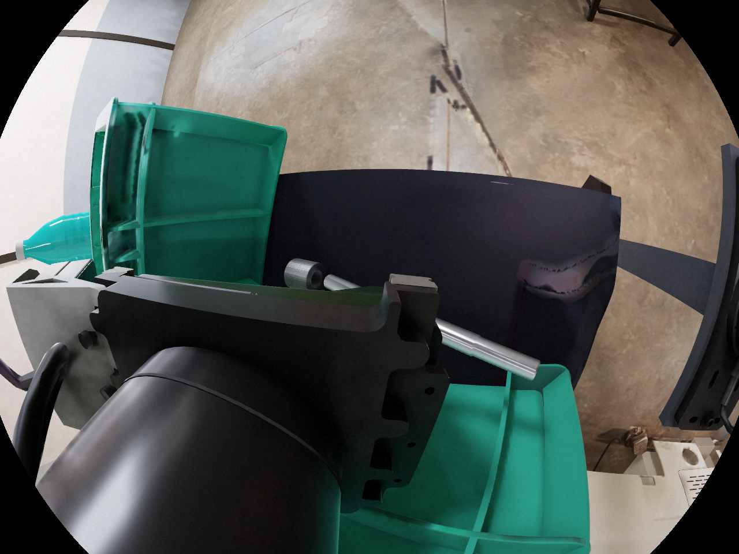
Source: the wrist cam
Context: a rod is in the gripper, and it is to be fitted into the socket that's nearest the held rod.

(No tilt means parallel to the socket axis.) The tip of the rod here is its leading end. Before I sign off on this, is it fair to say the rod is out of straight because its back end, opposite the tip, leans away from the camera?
No
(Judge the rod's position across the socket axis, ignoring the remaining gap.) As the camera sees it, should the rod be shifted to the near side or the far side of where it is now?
the near side
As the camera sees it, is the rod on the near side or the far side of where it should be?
the far side
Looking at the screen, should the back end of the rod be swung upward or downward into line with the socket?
upward
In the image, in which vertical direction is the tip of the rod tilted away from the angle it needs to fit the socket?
Up
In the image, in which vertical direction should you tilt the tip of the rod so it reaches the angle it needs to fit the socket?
Down
